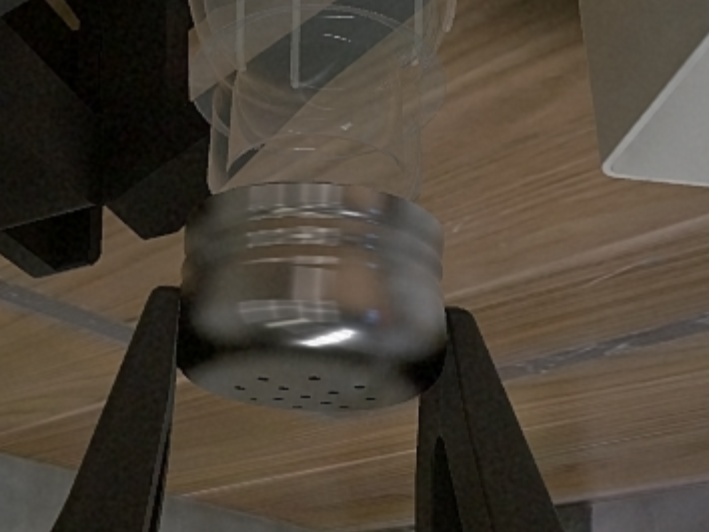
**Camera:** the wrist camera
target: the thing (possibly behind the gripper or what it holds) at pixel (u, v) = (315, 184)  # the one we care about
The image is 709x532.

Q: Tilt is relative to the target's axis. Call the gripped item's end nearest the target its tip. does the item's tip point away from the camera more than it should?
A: no
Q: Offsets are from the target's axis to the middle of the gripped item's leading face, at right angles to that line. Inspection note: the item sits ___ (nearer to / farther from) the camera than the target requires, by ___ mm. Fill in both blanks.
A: Nearer to, 5.5 mm
